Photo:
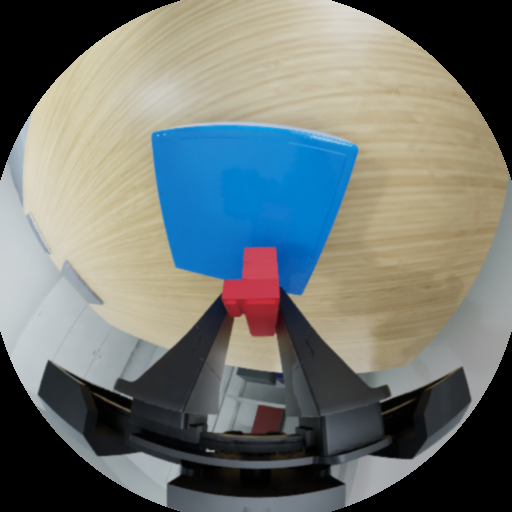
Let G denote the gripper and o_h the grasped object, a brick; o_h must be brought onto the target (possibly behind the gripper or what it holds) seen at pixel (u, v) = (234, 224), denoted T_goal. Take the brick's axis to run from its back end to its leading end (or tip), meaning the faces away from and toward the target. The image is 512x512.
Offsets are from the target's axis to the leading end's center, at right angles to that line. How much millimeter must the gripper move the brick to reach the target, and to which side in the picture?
26 mm to the left

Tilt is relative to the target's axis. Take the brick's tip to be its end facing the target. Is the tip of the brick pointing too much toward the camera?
Yes

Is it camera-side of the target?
No.

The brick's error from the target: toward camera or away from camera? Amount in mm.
Away from camera, 18 mm.

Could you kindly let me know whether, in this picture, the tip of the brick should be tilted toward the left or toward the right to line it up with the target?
The tip should be tilted toward the right.

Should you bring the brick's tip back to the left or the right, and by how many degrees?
The right, 14°

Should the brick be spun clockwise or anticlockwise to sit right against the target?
clockwise

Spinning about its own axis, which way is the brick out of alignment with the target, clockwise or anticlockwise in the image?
It's out anticlockwise.

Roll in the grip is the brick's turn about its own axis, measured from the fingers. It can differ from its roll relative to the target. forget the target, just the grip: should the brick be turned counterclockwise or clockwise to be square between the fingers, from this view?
clockwise

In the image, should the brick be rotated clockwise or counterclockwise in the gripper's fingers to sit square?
clockwise
